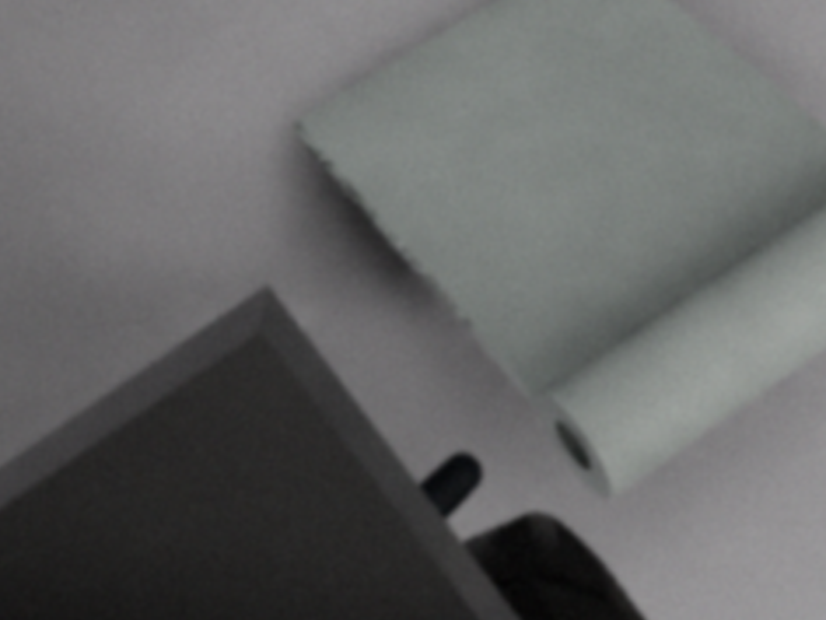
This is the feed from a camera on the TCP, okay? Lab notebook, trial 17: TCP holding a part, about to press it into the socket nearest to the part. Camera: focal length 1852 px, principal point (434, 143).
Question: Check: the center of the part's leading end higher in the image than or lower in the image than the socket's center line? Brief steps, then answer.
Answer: Leading end at (476, 459), socket at (572, 445)
Gap along the axis ≈ 10.3 mm
Pushed straight in, it lands at (557, 404)
Its miss has a component of 42.4 px toward the top of the picture
Scale that way ≈ 9.84 px/mm
Offset = 42.4 / 9.84 = 4.3 mm
So: Higher
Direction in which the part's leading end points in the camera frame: [0.72, -0.64, 0.27]
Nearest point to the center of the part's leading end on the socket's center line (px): (492, 500)
